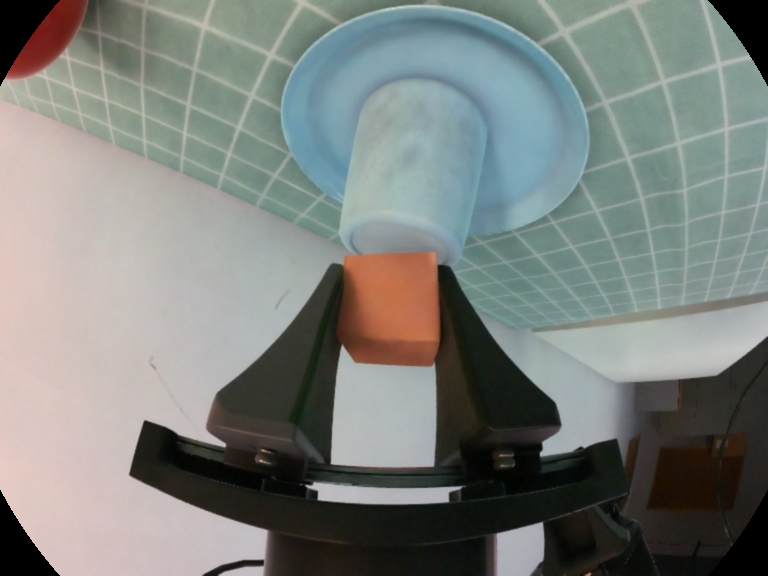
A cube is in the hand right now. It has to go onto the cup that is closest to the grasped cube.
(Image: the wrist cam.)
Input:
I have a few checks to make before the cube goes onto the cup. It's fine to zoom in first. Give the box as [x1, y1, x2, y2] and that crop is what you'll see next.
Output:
[280, 170, 530, 420]
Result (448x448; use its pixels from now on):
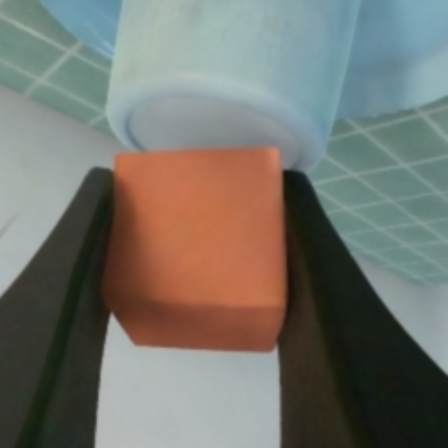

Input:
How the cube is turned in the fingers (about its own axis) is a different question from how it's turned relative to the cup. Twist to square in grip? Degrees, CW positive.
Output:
+8°

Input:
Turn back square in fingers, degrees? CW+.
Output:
+8°

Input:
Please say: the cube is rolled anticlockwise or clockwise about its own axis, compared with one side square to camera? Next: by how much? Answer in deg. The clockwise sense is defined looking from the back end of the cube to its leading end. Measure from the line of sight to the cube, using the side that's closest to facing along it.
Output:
6° anticlockwise

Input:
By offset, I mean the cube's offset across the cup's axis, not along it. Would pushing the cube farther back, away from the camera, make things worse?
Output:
No

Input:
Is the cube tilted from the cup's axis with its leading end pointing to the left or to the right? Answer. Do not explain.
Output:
Left

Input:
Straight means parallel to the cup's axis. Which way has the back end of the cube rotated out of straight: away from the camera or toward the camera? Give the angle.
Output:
Toward the camera, 10°

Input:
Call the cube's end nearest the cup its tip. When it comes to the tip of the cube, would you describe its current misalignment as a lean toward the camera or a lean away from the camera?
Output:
Away

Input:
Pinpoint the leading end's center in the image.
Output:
[202, 191]

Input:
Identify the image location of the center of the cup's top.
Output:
[213, 141]

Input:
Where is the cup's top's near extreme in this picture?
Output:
[225, 83]

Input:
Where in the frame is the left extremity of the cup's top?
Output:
[106, 121]

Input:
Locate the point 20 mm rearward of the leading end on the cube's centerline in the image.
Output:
[199, 271]

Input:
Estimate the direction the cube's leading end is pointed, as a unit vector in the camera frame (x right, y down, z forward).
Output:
[0.04, -0.88, 0.47]

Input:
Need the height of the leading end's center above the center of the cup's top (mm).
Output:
15.2

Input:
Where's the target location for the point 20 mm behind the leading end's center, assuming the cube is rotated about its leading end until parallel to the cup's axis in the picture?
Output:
[185, 274]

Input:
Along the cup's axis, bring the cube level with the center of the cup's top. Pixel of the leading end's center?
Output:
[214, 135]
